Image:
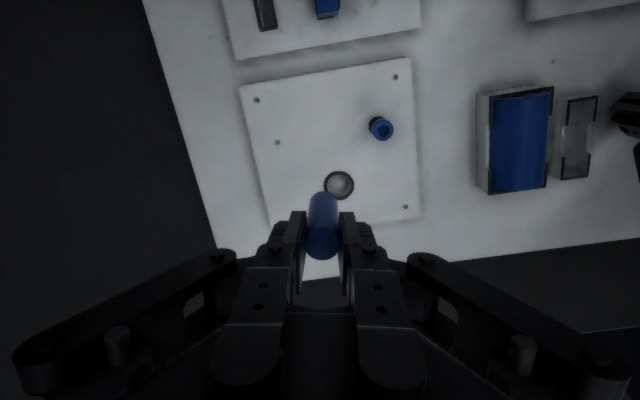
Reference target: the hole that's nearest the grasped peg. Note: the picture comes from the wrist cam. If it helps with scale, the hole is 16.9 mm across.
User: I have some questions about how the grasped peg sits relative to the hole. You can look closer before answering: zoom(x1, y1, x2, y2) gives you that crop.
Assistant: zoom(250, 120, 410, 280)
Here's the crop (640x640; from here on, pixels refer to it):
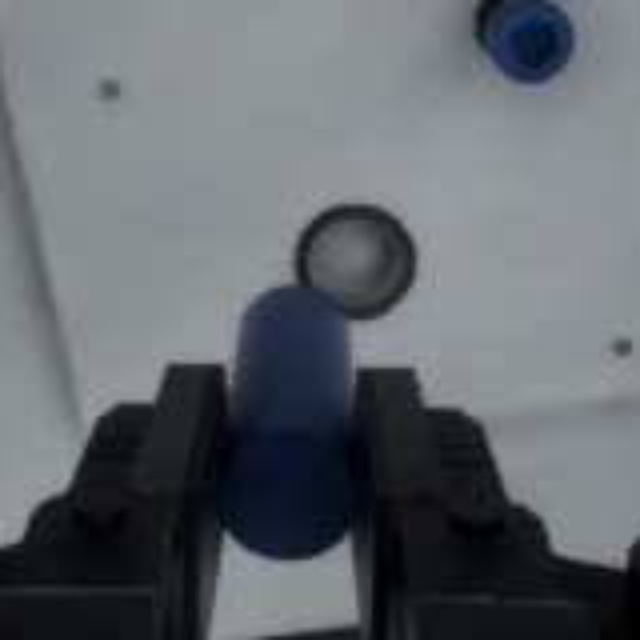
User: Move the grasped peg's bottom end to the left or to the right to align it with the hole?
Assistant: right
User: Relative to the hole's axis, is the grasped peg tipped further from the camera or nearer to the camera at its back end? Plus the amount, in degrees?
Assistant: 1° nearer
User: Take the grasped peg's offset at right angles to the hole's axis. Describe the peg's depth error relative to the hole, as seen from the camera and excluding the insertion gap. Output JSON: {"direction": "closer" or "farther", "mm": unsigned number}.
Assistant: {"direction": "closer", "mm": 6.2}
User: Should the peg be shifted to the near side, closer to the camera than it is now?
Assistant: No
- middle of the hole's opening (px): (356, 263)
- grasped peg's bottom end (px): (294, 337)
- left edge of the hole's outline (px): (307, 266)
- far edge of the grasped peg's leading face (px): (297, 389)
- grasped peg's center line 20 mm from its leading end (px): (291, 390)
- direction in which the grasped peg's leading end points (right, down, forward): [0.03, -0.34, 0.94]
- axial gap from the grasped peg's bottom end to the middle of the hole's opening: 48.8 mm
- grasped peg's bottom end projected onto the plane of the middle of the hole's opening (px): (295, 234)
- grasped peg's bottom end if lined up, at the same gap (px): (369, 372)
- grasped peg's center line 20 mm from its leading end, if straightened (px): (293, 394)
